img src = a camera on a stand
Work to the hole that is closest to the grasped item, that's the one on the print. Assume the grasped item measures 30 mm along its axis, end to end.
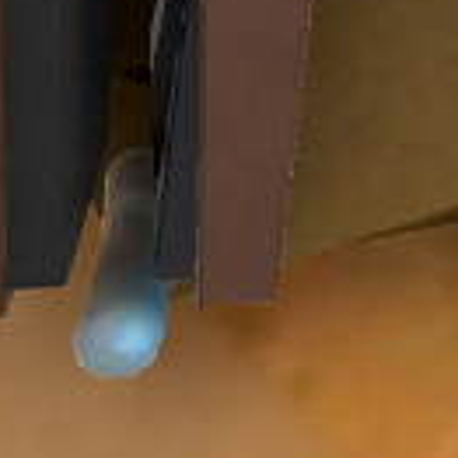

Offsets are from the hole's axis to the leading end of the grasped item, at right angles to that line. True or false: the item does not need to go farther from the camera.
True

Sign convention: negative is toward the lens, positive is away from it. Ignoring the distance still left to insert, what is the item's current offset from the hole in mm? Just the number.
5.1

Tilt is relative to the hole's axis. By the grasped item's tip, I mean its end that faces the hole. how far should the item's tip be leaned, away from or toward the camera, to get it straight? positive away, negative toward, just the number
-4°

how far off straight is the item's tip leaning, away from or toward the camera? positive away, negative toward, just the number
+4°
